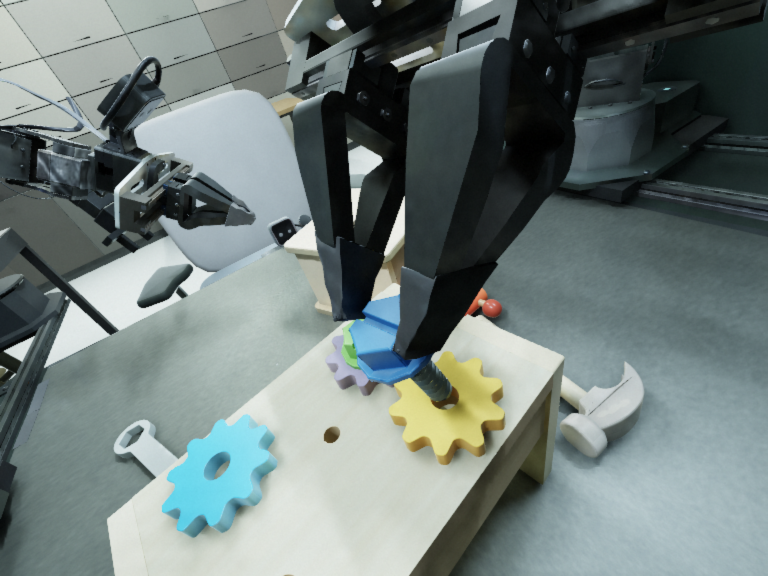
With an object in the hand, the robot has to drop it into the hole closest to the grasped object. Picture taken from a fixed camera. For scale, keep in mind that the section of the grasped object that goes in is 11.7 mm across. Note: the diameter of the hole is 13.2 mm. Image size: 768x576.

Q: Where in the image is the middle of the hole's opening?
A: [444, 396]
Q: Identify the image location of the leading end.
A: [441, 390]
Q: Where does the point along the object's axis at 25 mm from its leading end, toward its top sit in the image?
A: [418, 364]
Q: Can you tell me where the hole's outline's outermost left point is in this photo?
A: [430, 400]
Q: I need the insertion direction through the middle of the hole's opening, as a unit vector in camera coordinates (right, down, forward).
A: [0.26, 0.76, 0.60]
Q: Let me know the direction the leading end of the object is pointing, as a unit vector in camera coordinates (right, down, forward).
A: [0.49, 0.61, 0.62]
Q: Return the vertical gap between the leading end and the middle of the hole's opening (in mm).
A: 5 mm
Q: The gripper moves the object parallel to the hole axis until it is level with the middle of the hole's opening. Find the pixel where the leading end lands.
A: [443, 396]
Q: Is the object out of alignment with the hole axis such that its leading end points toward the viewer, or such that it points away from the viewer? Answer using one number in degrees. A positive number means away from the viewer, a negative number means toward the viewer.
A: 5
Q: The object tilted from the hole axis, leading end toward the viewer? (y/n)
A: no
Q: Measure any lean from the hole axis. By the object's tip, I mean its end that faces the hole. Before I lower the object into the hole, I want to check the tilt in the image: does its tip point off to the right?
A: Yes
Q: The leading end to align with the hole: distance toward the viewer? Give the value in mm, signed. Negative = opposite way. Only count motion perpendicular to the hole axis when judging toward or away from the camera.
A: 0
